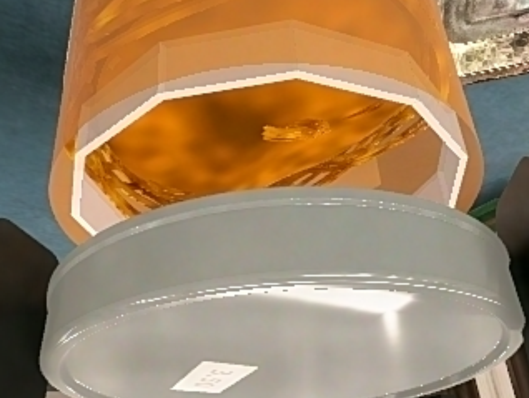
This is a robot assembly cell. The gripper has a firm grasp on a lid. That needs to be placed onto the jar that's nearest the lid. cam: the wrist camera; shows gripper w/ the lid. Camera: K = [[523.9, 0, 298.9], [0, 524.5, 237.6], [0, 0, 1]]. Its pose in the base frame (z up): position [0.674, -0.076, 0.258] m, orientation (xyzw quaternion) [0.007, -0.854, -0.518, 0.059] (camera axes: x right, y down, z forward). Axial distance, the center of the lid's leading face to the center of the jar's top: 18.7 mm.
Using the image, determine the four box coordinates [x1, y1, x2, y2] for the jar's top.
[71, 75, 465, 286]
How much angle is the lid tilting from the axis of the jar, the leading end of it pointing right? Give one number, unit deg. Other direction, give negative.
1
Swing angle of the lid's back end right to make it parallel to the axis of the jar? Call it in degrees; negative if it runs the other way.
1
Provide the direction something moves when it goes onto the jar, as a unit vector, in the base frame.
[0.00, 0.00, -1.00]
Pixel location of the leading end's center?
(284, 309)
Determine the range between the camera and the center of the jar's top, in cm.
10.7 cm
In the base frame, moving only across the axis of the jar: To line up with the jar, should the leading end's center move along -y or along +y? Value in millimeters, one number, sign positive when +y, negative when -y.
-5.6
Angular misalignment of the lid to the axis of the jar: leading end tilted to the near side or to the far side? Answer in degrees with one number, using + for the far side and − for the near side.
2
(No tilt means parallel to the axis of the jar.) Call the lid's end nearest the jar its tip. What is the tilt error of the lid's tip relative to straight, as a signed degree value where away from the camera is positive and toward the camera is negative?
+2°
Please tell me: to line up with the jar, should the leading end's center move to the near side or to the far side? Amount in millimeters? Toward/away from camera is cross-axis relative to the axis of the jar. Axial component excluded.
near side, 5.7 mm
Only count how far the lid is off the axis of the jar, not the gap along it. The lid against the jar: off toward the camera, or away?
away
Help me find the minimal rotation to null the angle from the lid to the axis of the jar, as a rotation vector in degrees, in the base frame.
[-2, -1, 0]
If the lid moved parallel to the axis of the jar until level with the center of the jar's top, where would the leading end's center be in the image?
(277, 226)
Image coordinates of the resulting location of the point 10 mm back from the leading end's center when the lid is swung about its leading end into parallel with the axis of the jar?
(289, 359)
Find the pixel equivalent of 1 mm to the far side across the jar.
2.5
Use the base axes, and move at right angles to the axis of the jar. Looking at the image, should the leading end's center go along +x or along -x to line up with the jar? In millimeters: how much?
+x, 1.1 mm
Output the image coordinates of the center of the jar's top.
(273, 213)
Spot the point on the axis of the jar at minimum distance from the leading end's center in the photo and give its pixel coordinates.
(280, 299)
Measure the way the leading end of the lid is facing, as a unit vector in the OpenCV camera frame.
[-0.08, -0.87, 0.49]
